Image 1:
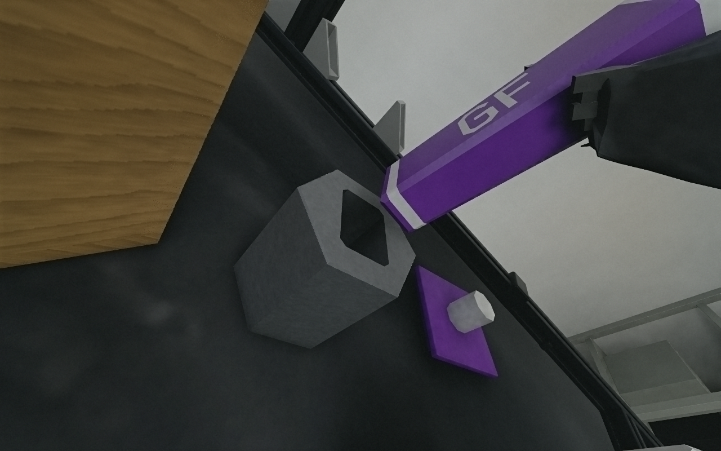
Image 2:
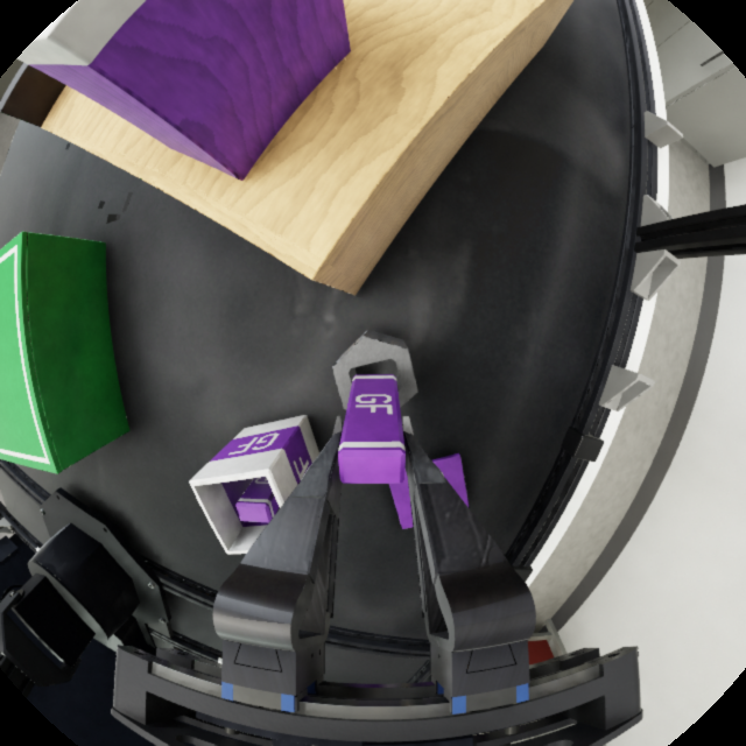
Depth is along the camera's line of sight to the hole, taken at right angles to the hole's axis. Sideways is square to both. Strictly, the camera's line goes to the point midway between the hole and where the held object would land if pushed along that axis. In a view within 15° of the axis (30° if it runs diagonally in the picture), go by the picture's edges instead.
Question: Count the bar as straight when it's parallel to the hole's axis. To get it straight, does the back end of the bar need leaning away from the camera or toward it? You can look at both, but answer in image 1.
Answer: Toward the camera
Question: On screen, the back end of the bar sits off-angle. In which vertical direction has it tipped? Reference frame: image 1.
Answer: Down
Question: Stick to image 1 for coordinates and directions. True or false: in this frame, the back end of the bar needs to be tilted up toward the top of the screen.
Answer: True
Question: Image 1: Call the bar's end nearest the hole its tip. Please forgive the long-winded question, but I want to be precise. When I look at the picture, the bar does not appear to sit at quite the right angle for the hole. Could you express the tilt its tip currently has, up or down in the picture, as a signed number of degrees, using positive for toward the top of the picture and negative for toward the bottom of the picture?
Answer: +9°
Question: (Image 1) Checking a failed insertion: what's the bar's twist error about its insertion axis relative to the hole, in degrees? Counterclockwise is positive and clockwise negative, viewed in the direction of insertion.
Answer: -13°
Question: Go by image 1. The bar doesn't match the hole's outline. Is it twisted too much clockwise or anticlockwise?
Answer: clockwise
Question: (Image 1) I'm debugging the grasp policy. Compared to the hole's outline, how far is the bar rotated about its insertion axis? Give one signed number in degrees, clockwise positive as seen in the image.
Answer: 13°
